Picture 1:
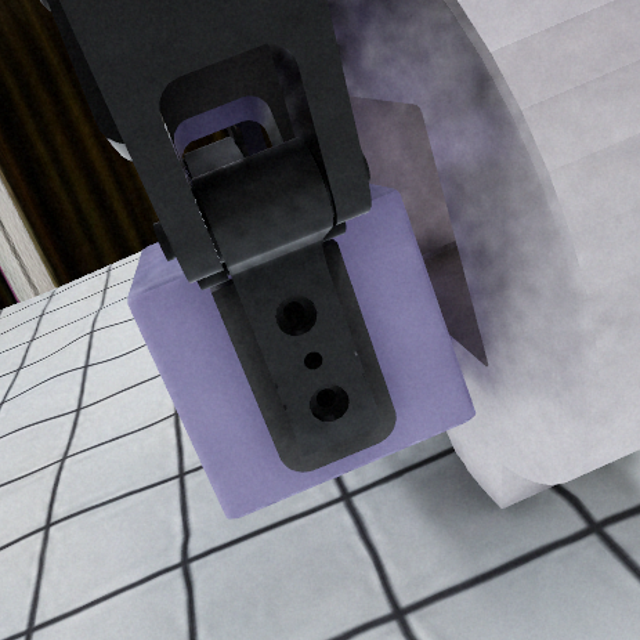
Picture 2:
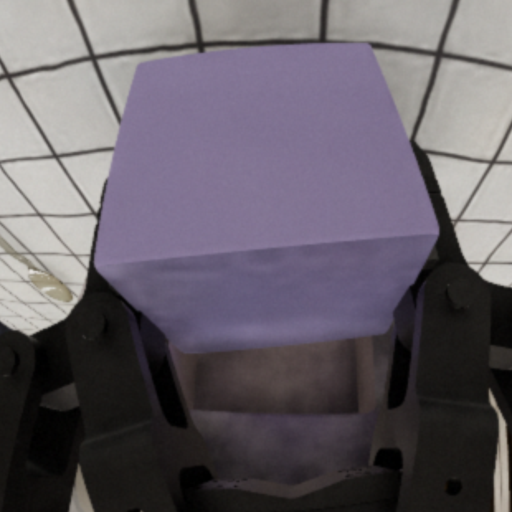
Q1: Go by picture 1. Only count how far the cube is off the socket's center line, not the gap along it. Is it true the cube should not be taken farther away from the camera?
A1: Yes
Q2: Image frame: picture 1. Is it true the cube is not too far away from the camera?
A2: No
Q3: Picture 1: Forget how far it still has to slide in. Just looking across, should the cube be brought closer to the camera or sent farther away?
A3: closer
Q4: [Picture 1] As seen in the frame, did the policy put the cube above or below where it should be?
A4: Below
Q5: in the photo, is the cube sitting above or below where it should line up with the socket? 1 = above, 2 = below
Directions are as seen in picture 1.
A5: 2
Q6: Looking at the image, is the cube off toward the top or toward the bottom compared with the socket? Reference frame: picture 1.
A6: It's off toward the bottom of the image.
